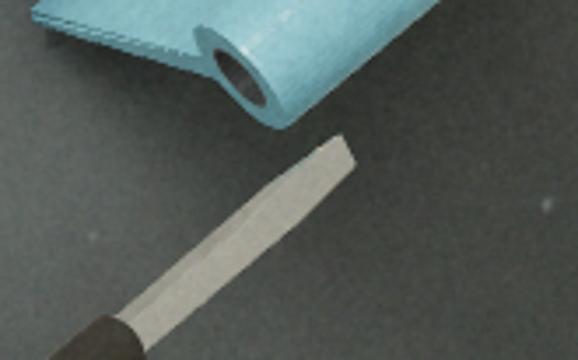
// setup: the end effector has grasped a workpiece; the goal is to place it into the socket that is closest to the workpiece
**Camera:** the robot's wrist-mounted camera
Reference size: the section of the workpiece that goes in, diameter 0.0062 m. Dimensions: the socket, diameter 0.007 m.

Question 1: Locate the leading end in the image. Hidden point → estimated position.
(346, 149)
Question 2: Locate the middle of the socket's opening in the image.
(239, 77)
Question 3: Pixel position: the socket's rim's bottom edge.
(262, 104)
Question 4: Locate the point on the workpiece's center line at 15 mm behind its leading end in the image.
(231, 247)
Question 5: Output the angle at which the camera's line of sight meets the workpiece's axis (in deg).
57 degrees
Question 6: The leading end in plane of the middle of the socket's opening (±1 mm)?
yes
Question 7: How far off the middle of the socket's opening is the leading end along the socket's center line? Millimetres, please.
1 mm
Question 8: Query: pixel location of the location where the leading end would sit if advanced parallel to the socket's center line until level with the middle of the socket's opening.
(353, 143)
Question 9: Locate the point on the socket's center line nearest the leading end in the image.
(232, 83)
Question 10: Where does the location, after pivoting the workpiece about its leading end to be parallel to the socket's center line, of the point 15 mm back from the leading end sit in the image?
(216, 257)
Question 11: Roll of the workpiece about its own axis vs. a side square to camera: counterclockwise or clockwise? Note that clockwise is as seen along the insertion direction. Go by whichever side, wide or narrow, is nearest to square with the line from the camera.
clockwise
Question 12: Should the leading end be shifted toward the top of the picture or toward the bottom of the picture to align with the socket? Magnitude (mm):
up, 12 mm
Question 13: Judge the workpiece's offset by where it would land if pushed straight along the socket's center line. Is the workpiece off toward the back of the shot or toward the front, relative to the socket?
Toward the front
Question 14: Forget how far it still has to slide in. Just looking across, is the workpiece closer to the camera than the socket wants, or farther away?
closer
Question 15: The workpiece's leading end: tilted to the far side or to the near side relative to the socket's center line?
far side
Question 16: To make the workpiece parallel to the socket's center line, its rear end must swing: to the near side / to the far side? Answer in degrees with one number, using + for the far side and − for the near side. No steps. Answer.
17
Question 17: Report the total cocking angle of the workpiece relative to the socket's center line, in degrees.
17 degrees
